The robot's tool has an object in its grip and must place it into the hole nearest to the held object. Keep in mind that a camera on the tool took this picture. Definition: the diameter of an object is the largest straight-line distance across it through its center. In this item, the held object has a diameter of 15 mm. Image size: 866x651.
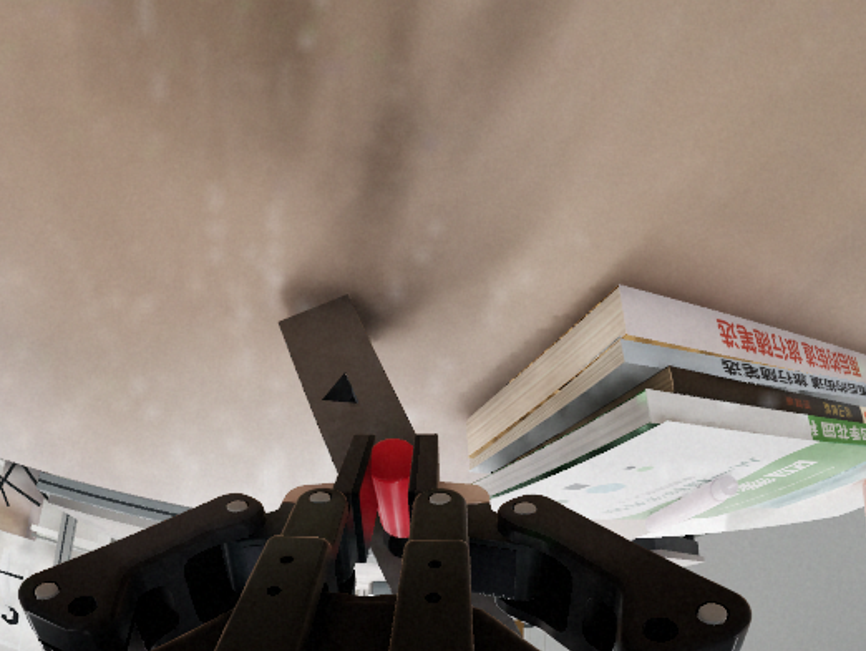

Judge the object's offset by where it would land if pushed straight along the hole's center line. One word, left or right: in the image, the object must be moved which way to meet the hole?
right
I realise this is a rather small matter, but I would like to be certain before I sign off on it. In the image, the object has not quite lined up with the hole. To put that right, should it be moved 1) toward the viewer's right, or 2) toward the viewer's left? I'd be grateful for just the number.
1
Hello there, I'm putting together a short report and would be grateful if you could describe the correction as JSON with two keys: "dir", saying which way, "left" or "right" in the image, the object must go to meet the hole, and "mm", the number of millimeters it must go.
{"dir": "right", "mm": 1}
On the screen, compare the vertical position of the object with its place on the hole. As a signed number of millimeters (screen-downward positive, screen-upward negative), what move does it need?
+5 mm
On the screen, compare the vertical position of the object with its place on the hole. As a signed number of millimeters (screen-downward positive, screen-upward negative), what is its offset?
-5 mm
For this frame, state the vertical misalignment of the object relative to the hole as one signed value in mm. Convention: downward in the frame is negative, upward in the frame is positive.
+5 mm
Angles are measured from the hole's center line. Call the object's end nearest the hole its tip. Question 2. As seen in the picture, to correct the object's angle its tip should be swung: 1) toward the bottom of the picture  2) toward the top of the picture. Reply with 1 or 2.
2
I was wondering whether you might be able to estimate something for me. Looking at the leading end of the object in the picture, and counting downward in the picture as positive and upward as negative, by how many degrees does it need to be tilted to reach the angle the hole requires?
-16°
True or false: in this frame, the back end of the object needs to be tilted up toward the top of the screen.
False
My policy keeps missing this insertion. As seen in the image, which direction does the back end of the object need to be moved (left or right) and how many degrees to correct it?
Right, 2 degrees
